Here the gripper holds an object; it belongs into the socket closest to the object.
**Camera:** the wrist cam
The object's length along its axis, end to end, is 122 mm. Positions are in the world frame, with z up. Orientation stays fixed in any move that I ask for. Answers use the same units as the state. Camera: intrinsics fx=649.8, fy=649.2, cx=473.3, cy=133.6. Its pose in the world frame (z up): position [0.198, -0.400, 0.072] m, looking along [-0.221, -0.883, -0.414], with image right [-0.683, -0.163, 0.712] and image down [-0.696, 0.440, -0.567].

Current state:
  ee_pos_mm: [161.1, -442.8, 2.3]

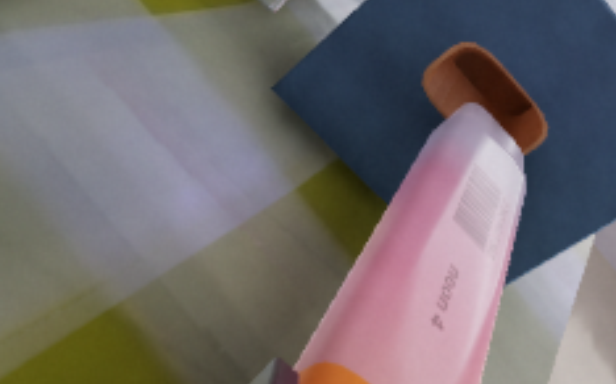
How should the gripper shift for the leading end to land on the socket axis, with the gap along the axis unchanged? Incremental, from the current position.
[5.3, 0.0, 2.7]
